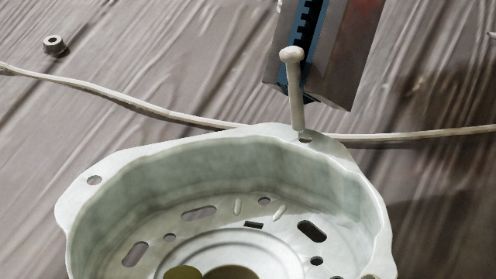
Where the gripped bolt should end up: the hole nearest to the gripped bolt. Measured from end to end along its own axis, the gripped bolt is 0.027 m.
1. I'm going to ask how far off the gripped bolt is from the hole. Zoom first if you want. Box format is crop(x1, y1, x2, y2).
crop(240, 50, 390, 200)
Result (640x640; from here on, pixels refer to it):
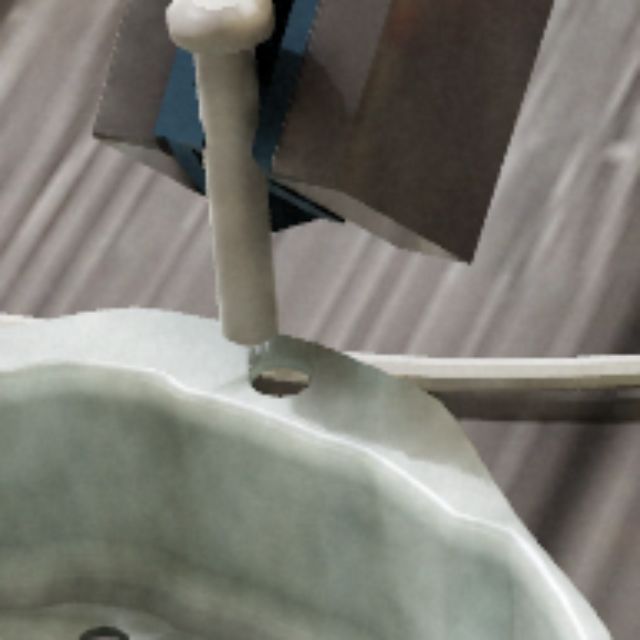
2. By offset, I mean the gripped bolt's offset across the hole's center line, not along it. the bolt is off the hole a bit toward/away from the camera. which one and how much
away, 2.7 mm
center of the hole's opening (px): (281, 376)
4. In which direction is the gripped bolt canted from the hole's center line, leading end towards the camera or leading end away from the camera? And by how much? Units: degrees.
7 degrees towards
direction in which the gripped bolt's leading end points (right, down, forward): [0.10, 0.85, 0.52]
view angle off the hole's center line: 51 degrees
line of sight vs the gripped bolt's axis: 59 degrees
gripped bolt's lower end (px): (251, 336)
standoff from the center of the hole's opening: 1.7 mm
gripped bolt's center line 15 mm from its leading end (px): (233, 153)
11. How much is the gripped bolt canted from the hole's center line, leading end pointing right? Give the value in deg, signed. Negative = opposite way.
1
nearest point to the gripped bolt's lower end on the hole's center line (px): (280, 358)
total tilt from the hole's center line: 7 degrees
